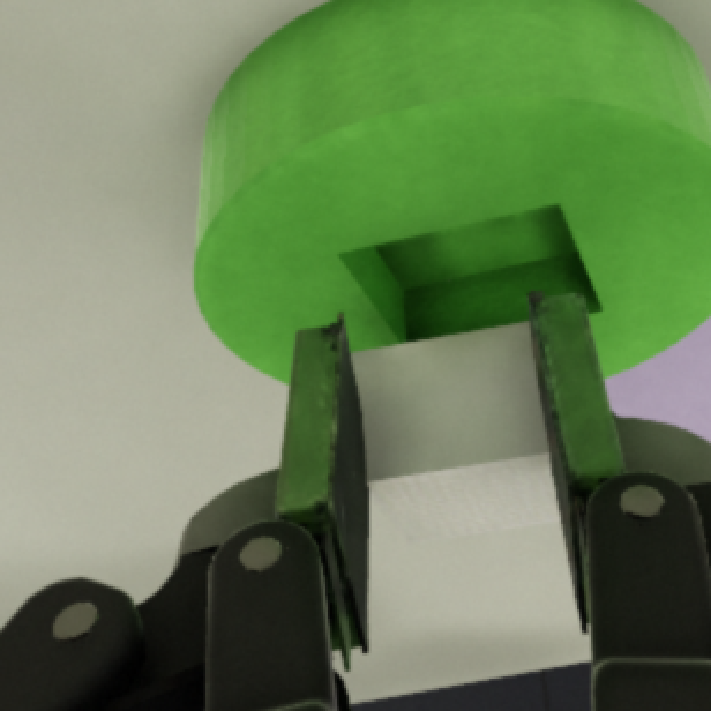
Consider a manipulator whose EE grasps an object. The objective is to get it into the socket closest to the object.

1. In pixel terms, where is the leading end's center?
(461, 374)
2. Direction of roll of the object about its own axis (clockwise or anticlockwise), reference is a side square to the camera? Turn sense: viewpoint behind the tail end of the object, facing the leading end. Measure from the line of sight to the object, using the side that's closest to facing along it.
Anticlockwise
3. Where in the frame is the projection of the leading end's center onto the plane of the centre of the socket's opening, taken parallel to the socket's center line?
(456, 330)
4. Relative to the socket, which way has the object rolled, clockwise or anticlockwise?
Clockwise
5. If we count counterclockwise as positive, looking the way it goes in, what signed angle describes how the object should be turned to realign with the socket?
3°
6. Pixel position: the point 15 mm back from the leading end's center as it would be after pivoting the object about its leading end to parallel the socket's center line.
(472, 465)
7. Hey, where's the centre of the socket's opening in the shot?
(476, 283)
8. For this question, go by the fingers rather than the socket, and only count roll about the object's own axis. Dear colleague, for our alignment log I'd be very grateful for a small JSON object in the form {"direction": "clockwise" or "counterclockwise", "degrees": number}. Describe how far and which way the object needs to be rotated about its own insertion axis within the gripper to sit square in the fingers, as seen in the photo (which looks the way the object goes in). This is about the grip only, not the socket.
{"direction": "clockwise", "degrees": 7}
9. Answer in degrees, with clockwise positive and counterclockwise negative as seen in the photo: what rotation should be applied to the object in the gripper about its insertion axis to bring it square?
+7°
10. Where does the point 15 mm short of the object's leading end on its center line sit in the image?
(471, 466)
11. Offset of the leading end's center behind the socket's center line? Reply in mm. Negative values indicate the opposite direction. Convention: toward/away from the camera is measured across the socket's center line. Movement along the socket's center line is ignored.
13.9
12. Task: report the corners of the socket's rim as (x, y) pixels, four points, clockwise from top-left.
(338, 253), (567, 201), (601, 311), (400, 353)
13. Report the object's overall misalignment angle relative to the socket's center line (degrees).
1
